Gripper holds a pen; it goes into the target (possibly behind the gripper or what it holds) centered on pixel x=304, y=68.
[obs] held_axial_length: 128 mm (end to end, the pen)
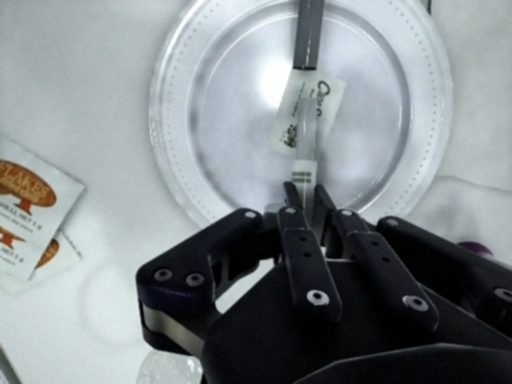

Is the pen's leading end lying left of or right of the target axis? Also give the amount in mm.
Right, 3.8 mm

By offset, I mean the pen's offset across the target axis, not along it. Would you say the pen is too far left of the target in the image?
No

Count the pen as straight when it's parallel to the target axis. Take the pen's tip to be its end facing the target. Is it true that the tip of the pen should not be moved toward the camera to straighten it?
No

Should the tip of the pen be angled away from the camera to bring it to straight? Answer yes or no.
no

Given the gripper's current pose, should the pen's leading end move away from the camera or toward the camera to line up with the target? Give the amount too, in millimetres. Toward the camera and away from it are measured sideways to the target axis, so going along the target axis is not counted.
Can't tell exactly from this view: somewhere between 7.0 mm toward and 9.0 mm away. A closer look or another angle would help.

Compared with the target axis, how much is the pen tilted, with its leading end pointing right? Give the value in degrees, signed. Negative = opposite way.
-3.4

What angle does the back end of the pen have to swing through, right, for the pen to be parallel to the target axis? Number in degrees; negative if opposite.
-3.4

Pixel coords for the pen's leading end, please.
(307, 100)

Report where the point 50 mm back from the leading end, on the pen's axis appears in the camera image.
(303, 184)

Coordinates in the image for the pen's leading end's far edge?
(307, 102)

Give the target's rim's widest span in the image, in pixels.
24 px

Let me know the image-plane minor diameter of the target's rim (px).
4 px

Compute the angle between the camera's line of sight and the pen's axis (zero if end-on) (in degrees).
72.5 degrees

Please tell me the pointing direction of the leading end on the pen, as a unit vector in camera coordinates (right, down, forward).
[0.05, -1.00, -0.02]

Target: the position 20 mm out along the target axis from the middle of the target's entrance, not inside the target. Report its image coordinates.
(300, 103)

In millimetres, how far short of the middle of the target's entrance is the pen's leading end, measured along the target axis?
17.7 mm

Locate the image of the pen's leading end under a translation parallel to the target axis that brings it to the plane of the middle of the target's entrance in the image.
(311, 67)

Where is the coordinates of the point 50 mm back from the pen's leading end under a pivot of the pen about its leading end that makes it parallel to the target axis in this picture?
(298, 182)

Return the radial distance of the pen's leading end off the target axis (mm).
5.4 mm
